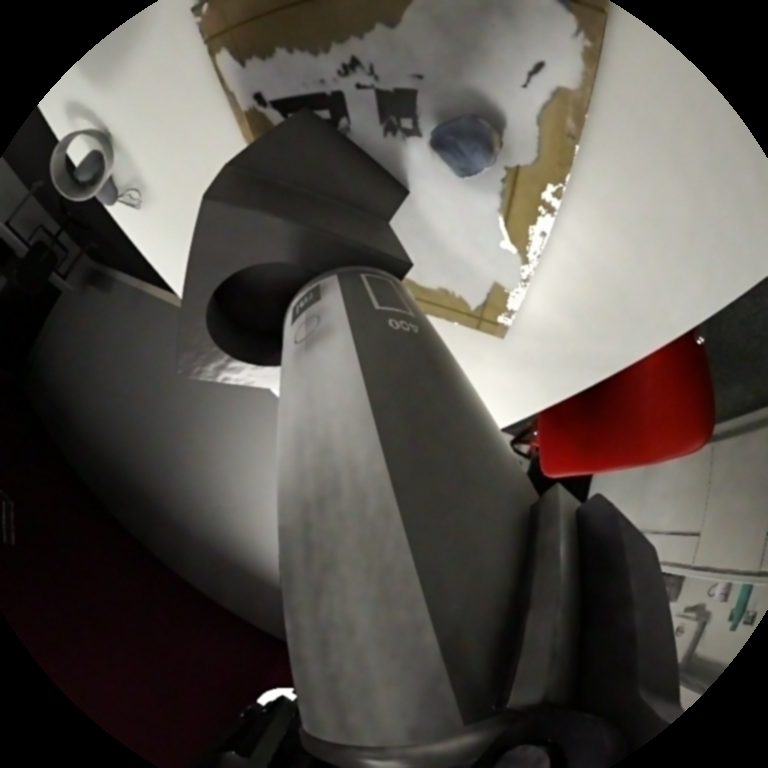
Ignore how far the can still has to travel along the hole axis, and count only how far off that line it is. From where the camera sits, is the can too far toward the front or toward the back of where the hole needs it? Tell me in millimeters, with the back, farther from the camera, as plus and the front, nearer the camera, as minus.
+5.7 mm
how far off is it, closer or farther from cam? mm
farther, 5.7 mm
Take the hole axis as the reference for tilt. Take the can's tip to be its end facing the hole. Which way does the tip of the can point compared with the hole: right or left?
Right
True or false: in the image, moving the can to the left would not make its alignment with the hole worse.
True
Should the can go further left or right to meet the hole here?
left
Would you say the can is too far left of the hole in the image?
No
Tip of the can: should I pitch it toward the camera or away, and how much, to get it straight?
Toward, 15°
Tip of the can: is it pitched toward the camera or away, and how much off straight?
Away, 15°
